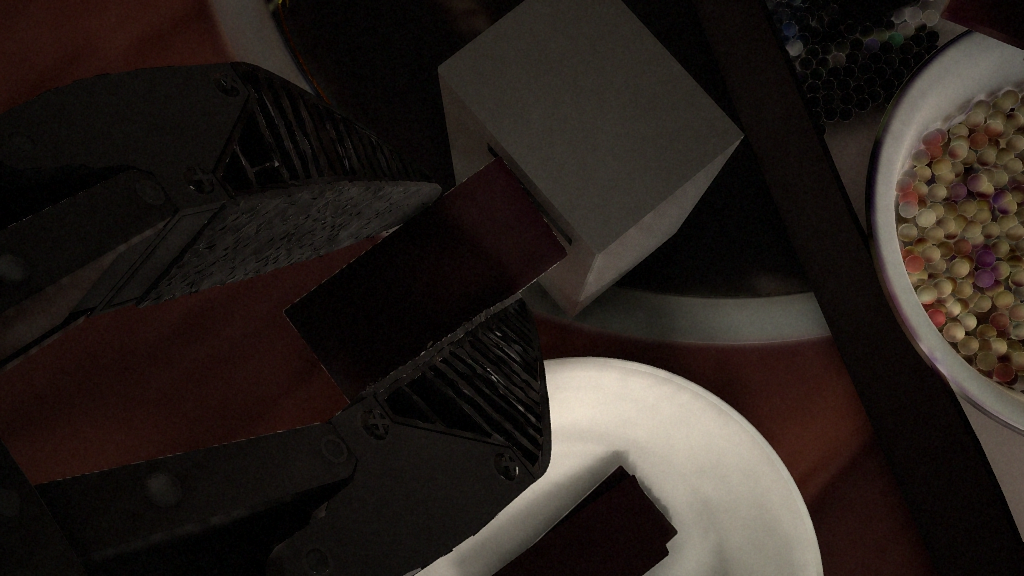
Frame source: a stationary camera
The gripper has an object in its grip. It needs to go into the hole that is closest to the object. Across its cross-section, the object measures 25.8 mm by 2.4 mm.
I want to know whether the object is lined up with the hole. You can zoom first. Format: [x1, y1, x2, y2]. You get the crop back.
[200, 60, 650, 510]
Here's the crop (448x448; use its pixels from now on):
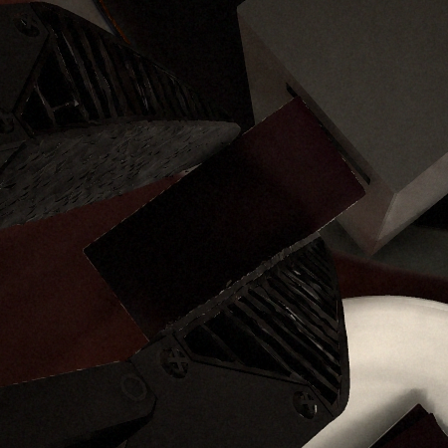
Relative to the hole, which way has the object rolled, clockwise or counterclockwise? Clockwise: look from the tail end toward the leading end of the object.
clockwise
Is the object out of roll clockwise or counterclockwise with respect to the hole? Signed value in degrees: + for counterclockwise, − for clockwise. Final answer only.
-14
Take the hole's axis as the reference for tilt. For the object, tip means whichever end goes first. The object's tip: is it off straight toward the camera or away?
Away, by 4°.
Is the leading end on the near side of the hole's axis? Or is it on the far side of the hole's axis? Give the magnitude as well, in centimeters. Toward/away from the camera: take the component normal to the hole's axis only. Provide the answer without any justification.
near side, 0.54 cm
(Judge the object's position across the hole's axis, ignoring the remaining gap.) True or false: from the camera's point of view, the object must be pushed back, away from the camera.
True
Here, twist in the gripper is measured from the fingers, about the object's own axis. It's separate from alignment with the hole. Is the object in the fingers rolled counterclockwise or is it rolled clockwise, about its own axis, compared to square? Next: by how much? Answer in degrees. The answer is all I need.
clockwise, 11°
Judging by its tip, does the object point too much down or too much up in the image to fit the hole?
down
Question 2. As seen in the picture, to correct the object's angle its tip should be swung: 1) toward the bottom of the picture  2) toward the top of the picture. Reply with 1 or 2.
2
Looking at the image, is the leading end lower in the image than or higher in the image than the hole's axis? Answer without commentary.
lower
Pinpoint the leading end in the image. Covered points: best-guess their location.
(332, 144)
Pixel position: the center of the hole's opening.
(327, 133)
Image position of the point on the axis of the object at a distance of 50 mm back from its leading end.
(140, 284)
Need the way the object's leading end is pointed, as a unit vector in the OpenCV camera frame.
[0.79, -0.58, 0.20]
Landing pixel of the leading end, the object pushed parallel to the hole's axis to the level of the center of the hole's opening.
(339, 139)
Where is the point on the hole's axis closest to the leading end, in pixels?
(321, 138)
